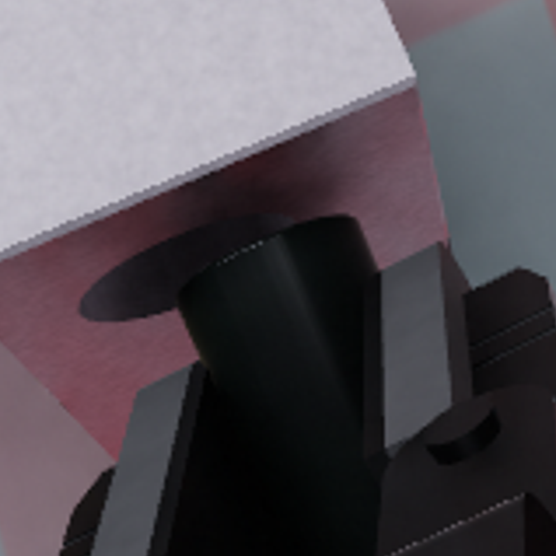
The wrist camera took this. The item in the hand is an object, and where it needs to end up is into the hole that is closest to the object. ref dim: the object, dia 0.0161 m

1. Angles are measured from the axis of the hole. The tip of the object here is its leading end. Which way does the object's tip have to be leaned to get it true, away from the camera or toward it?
Away

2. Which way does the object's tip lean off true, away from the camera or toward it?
Toward

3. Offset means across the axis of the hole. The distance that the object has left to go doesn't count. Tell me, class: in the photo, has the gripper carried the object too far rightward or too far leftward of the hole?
It has carried it too far rightward.

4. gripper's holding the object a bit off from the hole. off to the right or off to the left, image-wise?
to the right

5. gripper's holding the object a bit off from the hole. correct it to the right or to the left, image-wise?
to the left

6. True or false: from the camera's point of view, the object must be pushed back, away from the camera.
True

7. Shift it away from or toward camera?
Away

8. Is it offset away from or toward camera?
Toward
